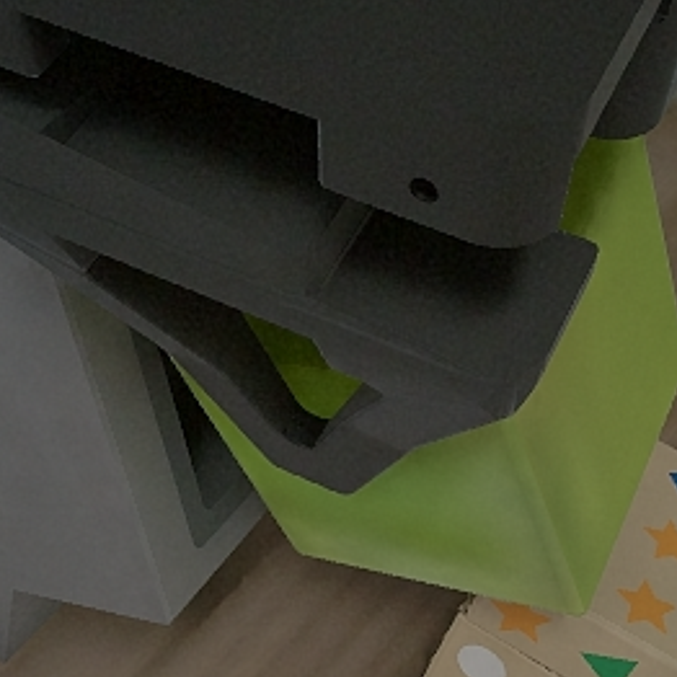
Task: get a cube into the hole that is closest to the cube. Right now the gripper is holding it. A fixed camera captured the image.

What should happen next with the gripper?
Tilt the cube's back end 5 degrees to the far side, pivoting on its leading end. Turn it 18 degrees clockwise, as seen from its back end. Move the cube 0.9 cm toward the top of the picture and 0.5 cm to the near side. Then slide it straight in.
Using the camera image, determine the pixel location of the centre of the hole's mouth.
(261, 284)
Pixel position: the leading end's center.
(312, 340)
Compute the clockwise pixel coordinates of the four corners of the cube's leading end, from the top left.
(329, 115), (421, 333), (294, 555), (160, 350)
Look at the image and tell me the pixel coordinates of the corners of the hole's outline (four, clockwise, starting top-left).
(114, 197), (313, 68), (362, 344), (206, 514)
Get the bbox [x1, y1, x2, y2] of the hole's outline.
[114, 68, 362, 514]
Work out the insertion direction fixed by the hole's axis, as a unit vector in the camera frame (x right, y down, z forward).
[-0.90, -0.13, 0.42]
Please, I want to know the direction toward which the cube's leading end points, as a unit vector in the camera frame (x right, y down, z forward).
[-0.86, -0.14, 0.49]
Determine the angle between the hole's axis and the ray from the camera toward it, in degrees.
57
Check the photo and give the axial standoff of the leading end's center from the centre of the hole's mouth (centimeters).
0.8
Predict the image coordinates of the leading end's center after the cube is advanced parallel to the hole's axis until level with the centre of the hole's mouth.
(273, 336)
